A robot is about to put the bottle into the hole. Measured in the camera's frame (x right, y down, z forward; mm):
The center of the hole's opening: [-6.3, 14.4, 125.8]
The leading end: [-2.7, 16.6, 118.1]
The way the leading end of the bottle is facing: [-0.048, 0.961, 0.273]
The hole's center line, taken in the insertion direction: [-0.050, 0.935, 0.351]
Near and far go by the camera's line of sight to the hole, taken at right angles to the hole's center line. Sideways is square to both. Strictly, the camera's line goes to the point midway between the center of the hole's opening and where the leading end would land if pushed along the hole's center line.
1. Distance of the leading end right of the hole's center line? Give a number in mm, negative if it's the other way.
3.5
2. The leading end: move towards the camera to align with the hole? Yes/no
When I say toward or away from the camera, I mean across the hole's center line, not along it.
No
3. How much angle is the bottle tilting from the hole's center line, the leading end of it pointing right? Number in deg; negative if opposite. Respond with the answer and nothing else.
0
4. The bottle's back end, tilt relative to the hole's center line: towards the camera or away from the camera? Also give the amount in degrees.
Away, 5 degrees
